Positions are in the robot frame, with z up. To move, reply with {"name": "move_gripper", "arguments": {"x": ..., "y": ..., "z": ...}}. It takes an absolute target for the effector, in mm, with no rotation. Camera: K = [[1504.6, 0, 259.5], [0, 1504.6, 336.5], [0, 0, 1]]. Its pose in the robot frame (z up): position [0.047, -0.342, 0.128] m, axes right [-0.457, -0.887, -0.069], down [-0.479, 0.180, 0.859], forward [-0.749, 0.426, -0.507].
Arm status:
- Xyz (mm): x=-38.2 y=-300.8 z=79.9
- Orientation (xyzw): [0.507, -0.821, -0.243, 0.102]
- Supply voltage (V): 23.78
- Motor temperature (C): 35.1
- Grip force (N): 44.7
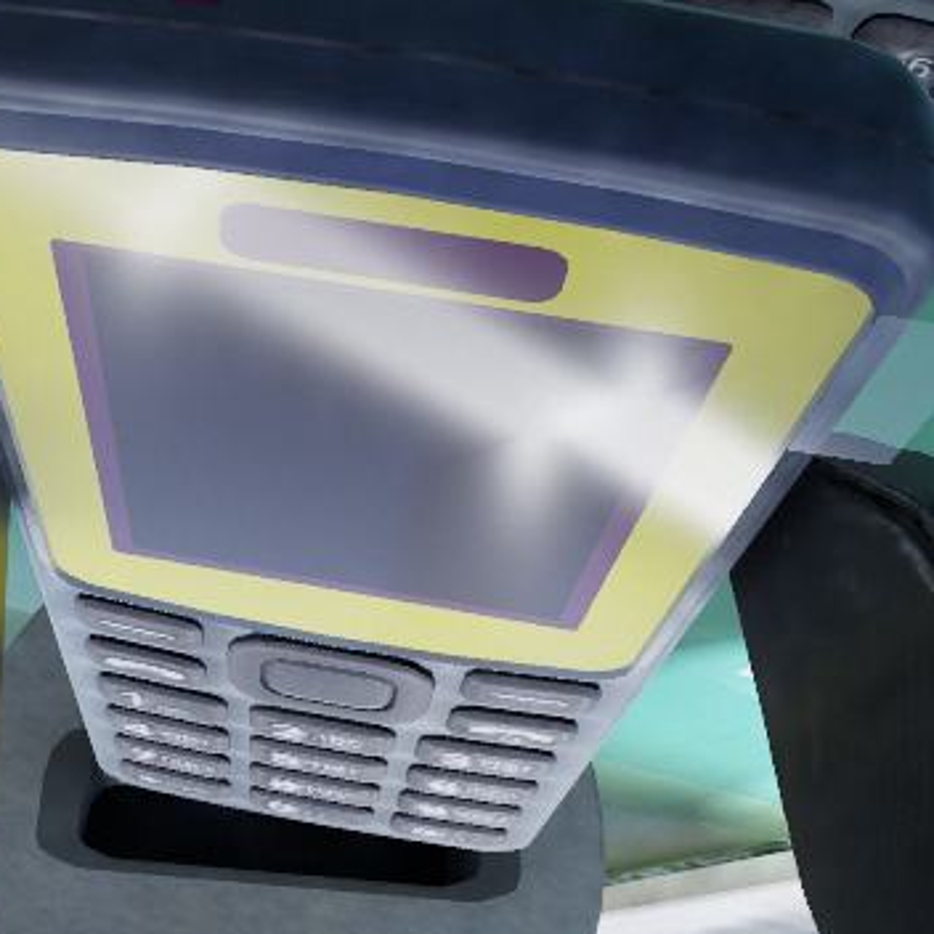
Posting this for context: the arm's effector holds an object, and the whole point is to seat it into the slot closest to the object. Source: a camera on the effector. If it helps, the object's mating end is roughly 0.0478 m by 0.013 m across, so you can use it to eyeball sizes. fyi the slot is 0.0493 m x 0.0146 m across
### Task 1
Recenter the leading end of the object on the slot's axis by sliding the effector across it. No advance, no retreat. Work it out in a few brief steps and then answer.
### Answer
Now at x=-38.2 y=-300.8 z=79.9
Move by x=1.0 y=1.6 z=0.0
x: -38.2 + 1.0 = -37.2
y: -300.8 + 1.6 = -299.2
z: 79.9 + 0.0 = 79.9
So: {"name": "move_gripper", "arguments": {"x": -37.2, "y": -299.2, "z": 79.9}}
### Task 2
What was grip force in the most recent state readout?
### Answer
44.7 N
